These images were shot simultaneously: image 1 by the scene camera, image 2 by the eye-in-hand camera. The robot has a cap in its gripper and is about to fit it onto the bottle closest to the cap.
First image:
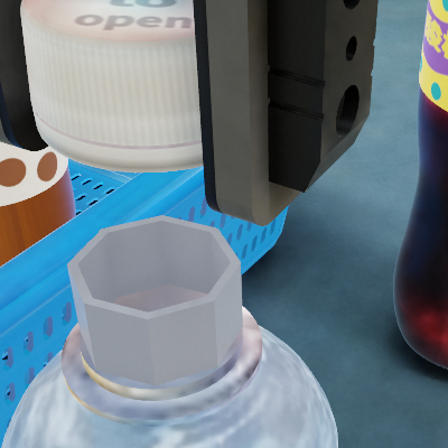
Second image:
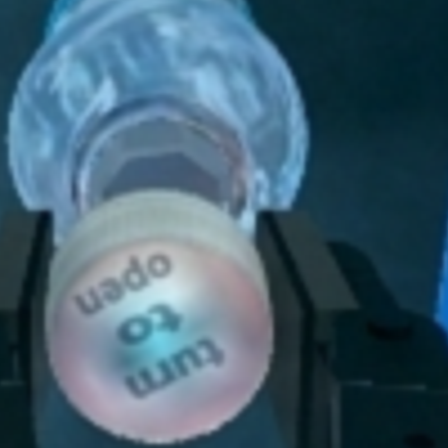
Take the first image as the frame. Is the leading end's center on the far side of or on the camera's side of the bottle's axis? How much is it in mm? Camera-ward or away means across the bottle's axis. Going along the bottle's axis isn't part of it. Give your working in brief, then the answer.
The first image: leading end at (158, 113), bottle at (155, 263)
The second image: leading end at (155, 291), bottle at (162, 216)
Let g be the gap along the axis, d the offset away from the first image's camera, and s the offset to the right in the first image
s ≈ 2.6 mm
In the first image it looks 20.3 mm out along the axis: 0.79 g + 0.61 d - 0.01 s = 20.3
In the second image it looks -1.8 mm across the axis (right is positive): 0.56 d - 0.83 s = -1.8
Solving: g = 25.2 mm, d = 0.6 mm
Final answer: far side, 0.6 mm
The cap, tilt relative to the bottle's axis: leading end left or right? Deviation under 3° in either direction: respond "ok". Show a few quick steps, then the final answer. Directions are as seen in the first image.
Leading end at (158, 113)
10 mm back along its center line: (150, 44)
If it were straight, that would be at (152, 44)
The difference has a component of 1.7 px left
At about 8.05 px/mm, that's 1.7 / 8.05 = 0.2 mm
Its back end leans asin(0.2 / 10) = 1° that way, so its leading end points right
Final answer: ok
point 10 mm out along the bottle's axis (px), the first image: (149, 209)
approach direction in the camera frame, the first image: [-0.10, 0.78, 0.62]
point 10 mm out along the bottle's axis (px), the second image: (164, 238)
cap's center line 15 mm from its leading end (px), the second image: (159, 337)
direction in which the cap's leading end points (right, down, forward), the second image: [0.00, -0.23, 0.97]
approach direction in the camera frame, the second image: [0.02, -0.25, 0.97]
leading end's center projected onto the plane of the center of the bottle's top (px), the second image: (152, 228)
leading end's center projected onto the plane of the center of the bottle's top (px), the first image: (172, 259)
